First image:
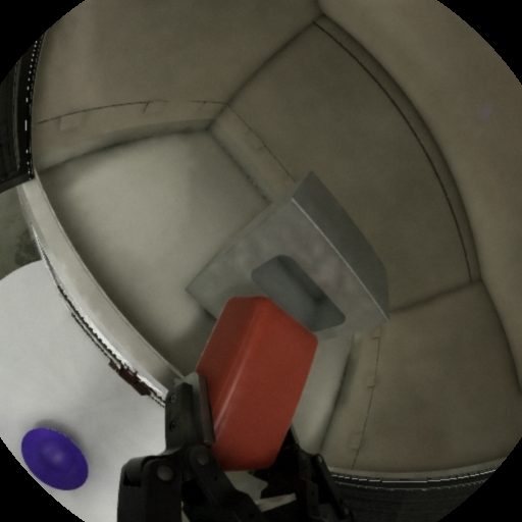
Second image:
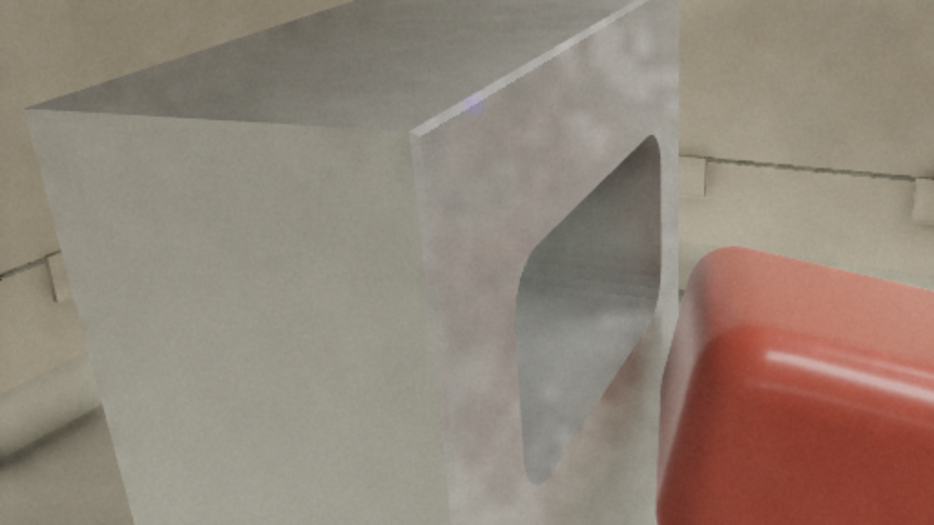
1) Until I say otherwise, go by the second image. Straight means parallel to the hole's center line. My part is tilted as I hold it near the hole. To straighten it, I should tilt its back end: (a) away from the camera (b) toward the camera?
b

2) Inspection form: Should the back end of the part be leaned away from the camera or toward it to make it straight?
The back end should be leaned 17° toward the camera.

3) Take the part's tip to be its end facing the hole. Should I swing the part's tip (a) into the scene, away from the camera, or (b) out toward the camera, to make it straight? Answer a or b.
a

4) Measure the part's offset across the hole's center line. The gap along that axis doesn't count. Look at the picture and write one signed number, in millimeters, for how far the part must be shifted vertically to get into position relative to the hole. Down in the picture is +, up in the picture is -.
-11 mm

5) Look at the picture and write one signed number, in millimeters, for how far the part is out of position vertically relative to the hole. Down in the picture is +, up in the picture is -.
+11 mm

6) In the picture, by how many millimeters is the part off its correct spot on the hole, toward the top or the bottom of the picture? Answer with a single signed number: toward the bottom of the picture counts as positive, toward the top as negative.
+11 mm

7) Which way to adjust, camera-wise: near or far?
Near.

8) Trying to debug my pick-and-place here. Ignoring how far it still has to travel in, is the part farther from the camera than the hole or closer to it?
Farther

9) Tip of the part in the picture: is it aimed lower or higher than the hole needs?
higher

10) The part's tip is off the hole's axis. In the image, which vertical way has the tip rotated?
Up
